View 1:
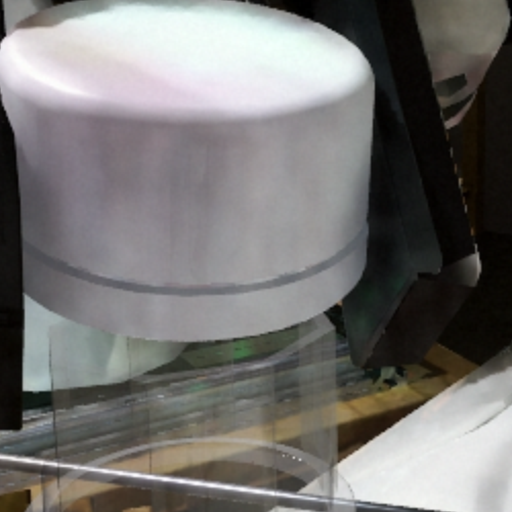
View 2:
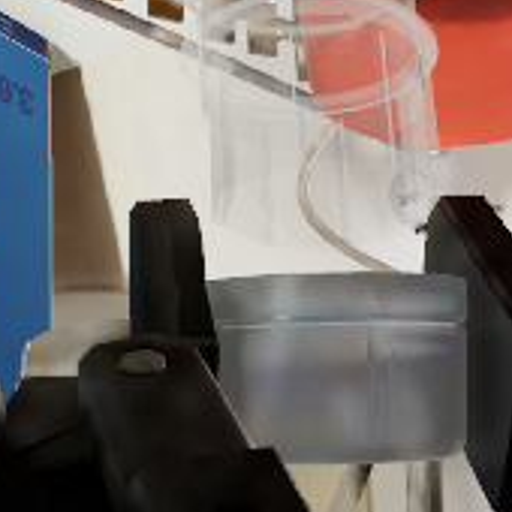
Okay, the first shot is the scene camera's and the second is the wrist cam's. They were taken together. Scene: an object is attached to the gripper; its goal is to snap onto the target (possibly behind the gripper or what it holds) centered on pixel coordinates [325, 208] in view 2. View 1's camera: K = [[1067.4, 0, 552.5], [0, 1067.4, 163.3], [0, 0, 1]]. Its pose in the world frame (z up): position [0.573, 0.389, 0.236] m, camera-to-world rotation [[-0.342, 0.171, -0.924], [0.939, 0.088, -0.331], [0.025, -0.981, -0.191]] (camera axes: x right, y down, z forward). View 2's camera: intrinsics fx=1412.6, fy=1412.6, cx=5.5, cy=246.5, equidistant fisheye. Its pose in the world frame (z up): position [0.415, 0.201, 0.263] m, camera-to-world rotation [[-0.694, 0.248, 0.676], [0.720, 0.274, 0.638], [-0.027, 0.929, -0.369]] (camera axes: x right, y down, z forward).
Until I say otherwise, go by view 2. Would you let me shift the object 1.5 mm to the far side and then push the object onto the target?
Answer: Not yet. That move goes the wrong way. Tilt the object's rear end 16 deg to the near side, pivoting on its leading end. Shift the object 1.5 mm to the near side. Then guide it straight on.
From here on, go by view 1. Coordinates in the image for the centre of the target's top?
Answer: (191, 327)
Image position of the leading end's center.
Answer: (191, 245)
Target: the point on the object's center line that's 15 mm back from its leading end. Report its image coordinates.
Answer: (195, 95)
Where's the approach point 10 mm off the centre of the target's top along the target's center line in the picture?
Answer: (187, 224)
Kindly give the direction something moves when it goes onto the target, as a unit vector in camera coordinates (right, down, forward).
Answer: [-0.03, 0.98, 0.19]
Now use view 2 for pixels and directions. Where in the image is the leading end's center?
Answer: (328, 283)
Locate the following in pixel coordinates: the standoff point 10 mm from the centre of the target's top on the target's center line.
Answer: (330, 292)
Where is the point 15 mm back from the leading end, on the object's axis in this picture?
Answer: (330, 418)
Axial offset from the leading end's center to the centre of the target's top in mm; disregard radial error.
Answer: 8.4 mm
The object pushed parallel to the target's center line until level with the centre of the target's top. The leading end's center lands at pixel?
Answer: (323, 213)
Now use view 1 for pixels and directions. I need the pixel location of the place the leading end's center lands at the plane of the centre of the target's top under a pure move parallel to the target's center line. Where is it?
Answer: (195, 332)
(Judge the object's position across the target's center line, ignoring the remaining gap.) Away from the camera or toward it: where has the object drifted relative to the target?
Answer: Toward it
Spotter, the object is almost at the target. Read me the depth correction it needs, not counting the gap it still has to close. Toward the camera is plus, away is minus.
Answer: -1.5 mm
